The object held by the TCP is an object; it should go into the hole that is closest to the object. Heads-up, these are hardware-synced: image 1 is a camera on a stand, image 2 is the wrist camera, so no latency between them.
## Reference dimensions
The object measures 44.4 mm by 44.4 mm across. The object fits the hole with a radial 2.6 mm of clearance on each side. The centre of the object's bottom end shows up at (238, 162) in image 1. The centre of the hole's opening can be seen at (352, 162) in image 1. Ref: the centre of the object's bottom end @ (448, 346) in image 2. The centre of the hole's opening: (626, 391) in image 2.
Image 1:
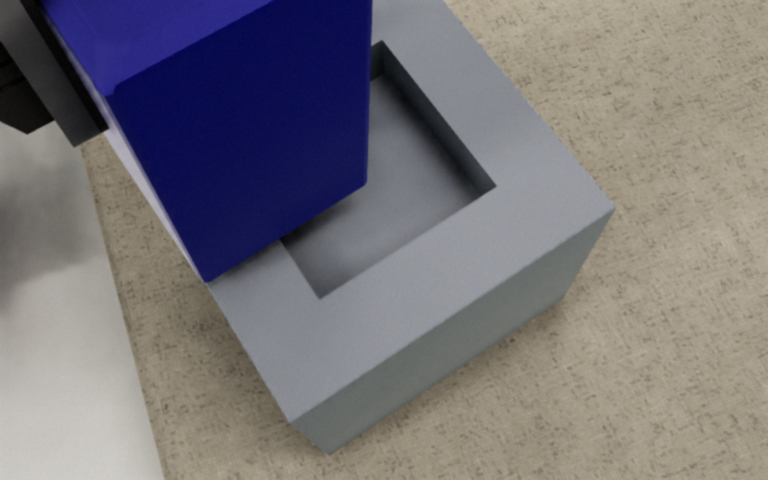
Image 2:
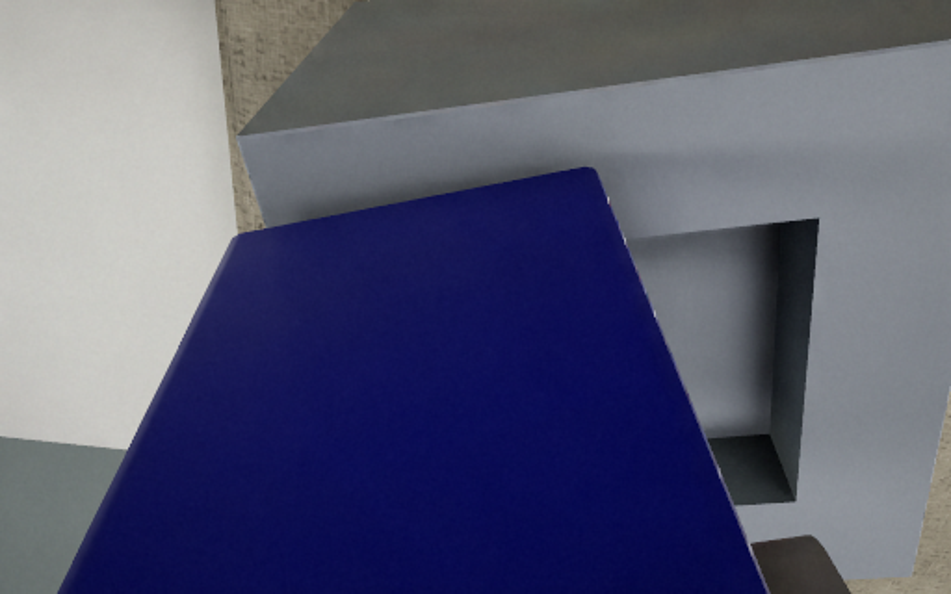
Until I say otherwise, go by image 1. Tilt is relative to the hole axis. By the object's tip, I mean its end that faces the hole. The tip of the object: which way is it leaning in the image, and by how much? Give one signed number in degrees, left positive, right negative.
5°
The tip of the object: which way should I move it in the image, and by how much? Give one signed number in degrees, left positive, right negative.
-5°
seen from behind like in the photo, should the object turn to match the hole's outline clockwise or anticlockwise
clockwise
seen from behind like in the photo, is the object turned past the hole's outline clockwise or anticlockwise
anticlockwise
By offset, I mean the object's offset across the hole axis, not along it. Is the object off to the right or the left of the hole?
It's off to the left.
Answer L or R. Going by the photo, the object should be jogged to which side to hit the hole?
R
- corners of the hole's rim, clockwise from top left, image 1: (212, 138), (382, 39), (498, 186), (318, 301)
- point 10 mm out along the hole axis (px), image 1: (348, 143)
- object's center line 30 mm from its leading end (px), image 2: (449, 522)
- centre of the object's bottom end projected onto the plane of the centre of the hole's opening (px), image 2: (451, 329)
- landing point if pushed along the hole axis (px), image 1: (241, 169)
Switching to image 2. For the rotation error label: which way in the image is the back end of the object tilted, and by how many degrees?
Right, 5°
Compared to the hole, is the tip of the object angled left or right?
Left.
